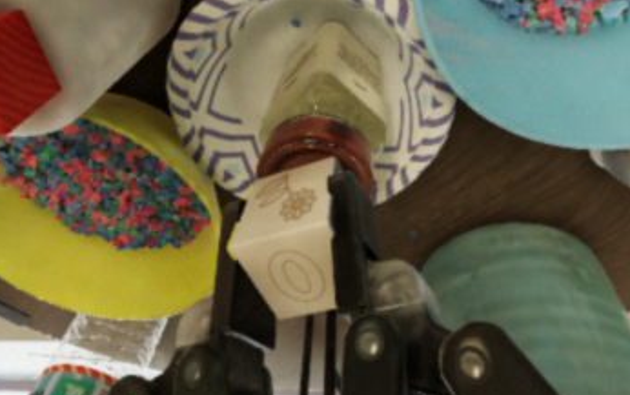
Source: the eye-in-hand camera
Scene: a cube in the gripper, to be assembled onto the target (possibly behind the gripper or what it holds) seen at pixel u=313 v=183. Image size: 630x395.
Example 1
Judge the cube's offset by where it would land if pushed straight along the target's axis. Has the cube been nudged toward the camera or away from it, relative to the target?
Toward it

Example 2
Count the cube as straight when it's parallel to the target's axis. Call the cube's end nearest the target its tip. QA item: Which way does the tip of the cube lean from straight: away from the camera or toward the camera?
The tip leans 4° away from the camera.
